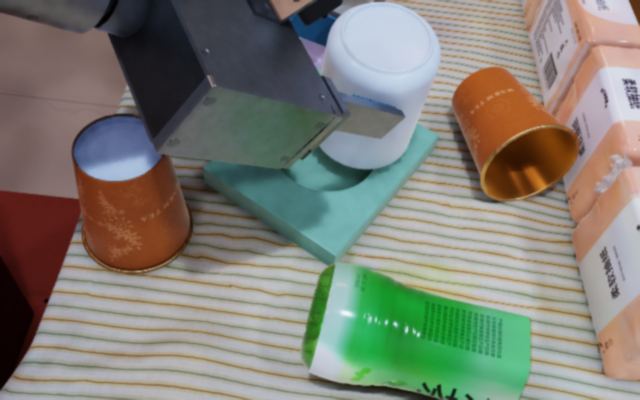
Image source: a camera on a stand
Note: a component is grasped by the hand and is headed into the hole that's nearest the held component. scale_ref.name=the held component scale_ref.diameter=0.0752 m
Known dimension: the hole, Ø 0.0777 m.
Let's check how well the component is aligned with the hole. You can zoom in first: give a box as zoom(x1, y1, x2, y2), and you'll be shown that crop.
zoom(200, 0, 450, 250)
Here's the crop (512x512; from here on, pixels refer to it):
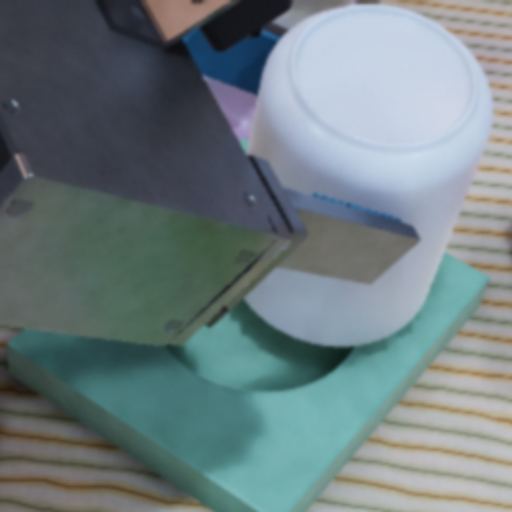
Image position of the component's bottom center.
(330, 260)
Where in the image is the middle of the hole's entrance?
(256, 307)
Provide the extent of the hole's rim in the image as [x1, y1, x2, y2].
[150, 230, 361, 391]
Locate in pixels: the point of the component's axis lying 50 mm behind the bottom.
(355, 173)
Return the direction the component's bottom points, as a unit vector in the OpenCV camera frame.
[-0.11, 0.49, 0.87]
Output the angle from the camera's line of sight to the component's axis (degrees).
37.2°
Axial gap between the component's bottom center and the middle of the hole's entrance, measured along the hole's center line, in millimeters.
10.8 mm
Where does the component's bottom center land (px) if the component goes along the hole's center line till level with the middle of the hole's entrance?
(325, 280)
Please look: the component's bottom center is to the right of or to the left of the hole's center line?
right
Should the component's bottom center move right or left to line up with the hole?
left
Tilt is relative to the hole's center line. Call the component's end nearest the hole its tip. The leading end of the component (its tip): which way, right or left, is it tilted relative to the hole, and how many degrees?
Left, 2.3°
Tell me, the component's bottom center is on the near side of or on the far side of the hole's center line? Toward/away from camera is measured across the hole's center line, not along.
far side
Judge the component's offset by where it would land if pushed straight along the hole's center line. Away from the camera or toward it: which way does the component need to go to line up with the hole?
toward
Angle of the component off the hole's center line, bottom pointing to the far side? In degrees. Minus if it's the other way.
6.8
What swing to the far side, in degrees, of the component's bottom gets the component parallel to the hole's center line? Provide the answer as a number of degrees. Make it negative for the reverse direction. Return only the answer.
-6.8
